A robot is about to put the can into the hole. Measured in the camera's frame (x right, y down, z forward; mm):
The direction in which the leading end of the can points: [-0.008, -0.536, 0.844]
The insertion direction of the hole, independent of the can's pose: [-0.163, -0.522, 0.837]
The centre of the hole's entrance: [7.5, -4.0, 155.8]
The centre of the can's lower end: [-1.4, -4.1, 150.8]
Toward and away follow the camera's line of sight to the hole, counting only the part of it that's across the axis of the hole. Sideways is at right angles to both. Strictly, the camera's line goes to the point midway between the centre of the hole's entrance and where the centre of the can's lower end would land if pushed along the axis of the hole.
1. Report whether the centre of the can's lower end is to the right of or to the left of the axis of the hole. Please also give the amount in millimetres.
left, 8.2 mm
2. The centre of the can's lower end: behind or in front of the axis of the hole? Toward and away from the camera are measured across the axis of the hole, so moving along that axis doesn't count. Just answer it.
in front
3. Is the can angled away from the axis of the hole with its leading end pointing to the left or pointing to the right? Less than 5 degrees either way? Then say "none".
right
